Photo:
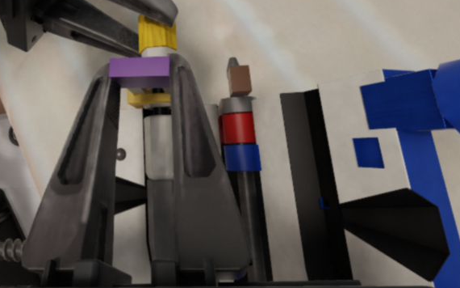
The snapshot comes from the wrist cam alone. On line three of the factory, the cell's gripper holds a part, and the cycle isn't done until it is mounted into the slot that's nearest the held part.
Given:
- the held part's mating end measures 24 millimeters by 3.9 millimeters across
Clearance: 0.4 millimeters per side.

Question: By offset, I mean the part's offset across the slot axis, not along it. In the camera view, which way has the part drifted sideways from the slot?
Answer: To the right

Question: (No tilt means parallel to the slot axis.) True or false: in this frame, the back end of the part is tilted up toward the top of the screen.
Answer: True

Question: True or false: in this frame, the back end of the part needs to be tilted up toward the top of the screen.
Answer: False

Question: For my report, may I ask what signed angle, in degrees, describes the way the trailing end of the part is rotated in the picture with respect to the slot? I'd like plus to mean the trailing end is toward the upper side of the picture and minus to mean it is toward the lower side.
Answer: +4°

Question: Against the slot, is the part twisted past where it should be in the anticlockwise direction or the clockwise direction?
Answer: clockwise

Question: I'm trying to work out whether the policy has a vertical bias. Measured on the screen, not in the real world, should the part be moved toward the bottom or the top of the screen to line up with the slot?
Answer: Top

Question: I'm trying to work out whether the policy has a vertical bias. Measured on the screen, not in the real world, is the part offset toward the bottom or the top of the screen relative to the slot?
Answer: Bottom

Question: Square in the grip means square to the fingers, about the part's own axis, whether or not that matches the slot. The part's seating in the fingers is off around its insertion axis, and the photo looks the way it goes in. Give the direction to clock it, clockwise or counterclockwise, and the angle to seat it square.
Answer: counterclockwise, 6°

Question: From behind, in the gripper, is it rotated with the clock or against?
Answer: with
